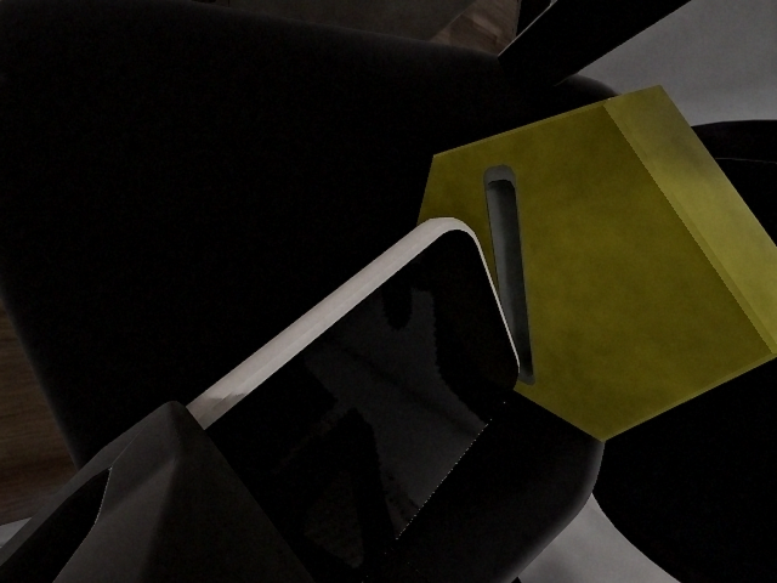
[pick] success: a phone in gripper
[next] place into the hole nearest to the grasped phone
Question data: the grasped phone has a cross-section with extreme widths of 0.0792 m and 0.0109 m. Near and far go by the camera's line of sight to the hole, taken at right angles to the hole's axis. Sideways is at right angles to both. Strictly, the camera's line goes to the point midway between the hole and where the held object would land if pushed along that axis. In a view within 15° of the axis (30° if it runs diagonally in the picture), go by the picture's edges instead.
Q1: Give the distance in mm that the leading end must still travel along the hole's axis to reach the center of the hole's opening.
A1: 10.7 mm

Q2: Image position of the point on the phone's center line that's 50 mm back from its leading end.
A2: [392, 404]

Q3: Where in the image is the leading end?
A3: [491, 301]

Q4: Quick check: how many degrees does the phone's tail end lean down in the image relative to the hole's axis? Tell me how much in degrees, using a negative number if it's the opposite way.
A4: 13.0

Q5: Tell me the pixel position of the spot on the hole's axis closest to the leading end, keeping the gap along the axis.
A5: [491, 302]

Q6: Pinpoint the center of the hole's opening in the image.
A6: [511, 290]

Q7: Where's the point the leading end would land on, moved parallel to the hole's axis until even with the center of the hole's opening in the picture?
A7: [511, 289]

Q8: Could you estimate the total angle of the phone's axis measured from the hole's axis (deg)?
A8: 13.9°
